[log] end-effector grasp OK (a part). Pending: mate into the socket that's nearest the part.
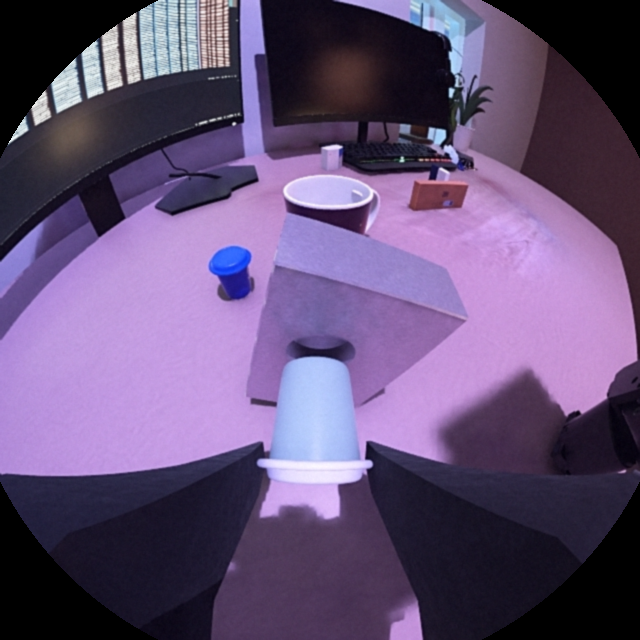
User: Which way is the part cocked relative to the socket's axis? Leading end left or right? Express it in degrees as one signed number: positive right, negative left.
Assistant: -0.8

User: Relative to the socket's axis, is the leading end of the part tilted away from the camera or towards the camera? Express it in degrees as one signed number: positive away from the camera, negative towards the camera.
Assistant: -5.1

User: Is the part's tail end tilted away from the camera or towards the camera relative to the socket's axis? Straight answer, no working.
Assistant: Away

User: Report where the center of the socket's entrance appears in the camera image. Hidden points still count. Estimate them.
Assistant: [320, 354]

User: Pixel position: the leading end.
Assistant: [315, 368]

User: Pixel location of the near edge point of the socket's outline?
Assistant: [321, 334]

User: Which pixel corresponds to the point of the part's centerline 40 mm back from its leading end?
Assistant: [314, 476]

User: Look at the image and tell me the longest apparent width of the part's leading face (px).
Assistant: 64 px

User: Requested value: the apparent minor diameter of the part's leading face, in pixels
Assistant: 24 px

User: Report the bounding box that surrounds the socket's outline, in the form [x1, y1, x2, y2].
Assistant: [285, 334, 355, 369]

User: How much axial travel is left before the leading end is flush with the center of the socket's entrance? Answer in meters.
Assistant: 0.0063 m

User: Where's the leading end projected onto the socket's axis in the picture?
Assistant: [320, 368]

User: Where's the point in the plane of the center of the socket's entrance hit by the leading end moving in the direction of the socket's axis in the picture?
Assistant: [316, 354]

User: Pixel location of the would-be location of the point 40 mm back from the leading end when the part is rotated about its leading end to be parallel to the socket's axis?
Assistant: [313, 476]
